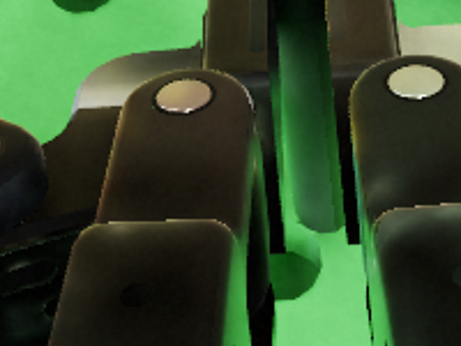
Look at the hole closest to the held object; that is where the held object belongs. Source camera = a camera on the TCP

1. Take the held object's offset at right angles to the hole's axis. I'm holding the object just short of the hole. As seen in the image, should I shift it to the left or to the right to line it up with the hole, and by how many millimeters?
To the left, 8.0 mm
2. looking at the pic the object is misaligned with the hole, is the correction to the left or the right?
to the left
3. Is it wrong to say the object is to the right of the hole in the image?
No
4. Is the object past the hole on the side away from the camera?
Yes
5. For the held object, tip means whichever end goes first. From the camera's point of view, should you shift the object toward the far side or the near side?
The near side
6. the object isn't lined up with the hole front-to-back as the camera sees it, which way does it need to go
forward, toward the camera
